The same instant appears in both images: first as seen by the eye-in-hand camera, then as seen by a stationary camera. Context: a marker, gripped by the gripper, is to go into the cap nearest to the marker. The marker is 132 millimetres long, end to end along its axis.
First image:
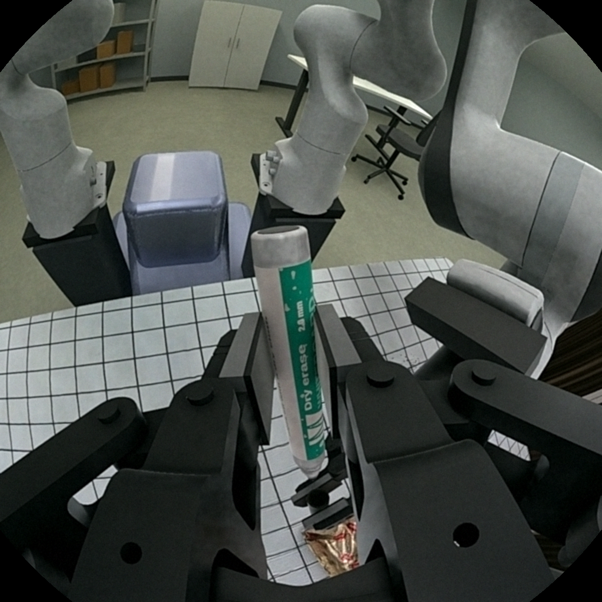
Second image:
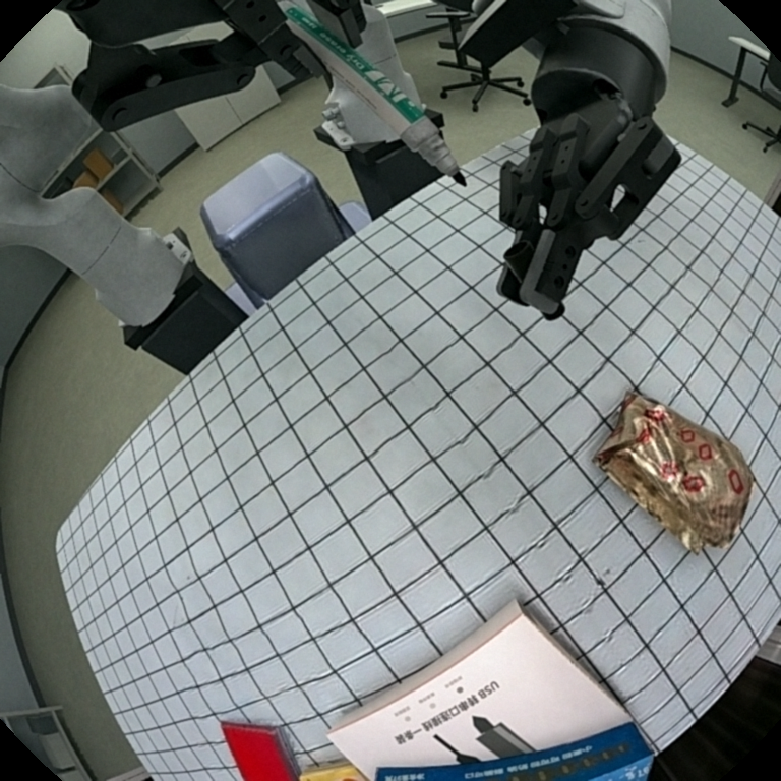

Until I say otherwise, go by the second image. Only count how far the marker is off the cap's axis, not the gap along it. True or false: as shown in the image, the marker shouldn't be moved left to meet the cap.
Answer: True
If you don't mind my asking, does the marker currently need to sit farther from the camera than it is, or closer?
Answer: farther
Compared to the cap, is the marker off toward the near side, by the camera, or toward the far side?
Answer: Toward the near side, 2.8 mm.
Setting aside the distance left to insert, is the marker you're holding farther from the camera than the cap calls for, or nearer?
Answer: Nearer
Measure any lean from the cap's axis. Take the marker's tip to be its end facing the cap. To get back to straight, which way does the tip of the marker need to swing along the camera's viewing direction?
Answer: Away from the camera
